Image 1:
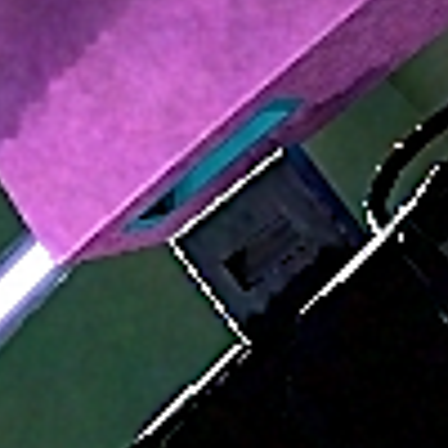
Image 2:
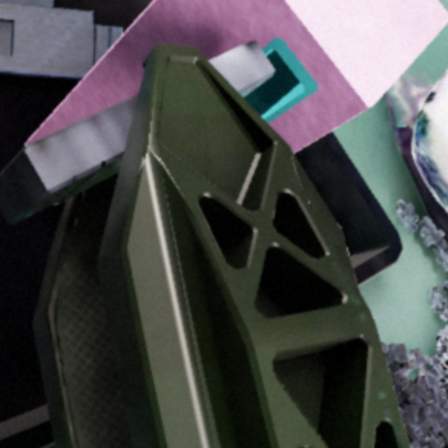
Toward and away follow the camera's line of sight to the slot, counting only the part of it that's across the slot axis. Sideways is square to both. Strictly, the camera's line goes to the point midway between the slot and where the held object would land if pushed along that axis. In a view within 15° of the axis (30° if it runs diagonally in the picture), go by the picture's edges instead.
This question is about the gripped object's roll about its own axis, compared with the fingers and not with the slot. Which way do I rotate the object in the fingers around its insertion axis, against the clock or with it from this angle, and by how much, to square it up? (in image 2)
Against the clock, 5°
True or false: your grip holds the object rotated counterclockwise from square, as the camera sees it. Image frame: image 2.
False
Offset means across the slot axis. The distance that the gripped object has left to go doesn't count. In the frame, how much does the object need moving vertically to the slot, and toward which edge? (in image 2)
3.9 mm, toward the bottom edge
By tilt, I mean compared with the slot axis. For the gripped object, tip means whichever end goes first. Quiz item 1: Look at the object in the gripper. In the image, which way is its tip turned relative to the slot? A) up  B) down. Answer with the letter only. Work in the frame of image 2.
B
